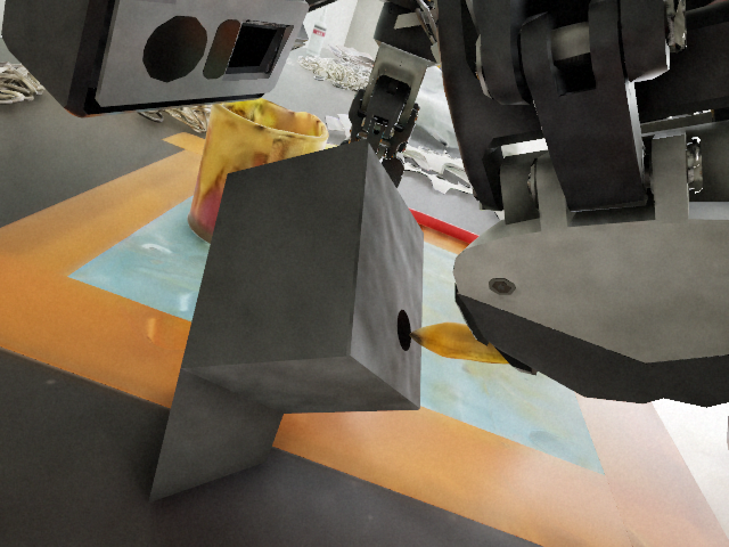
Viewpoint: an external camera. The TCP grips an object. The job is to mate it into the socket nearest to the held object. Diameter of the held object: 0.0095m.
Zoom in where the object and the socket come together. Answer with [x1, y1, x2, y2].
[370, 270, 490, 390]
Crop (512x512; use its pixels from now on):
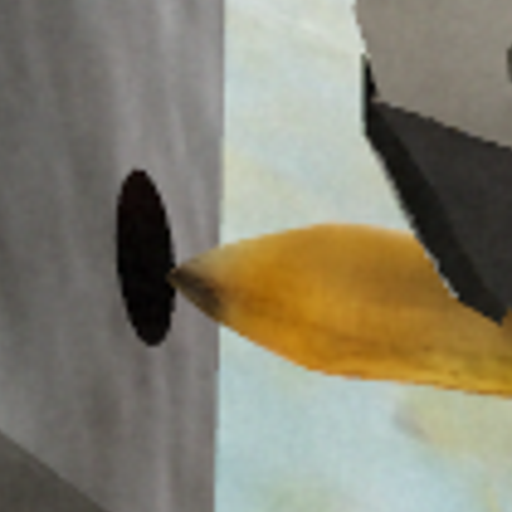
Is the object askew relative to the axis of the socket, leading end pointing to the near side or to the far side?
Far side
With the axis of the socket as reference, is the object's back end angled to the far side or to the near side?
Near side
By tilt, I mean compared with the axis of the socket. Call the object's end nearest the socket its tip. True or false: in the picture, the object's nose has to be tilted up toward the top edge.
False
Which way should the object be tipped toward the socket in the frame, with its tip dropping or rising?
dropping
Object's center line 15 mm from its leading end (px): [388, 307]
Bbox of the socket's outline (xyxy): [114, 169, 175, 346]
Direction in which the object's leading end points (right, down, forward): [-0.86, -0.07, 0.50]
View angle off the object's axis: 65.3 degrees
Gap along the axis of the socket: 1 mm
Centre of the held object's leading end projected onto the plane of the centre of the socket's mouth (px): [154, 276]
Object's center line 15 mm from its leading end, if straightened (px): [396, 255]
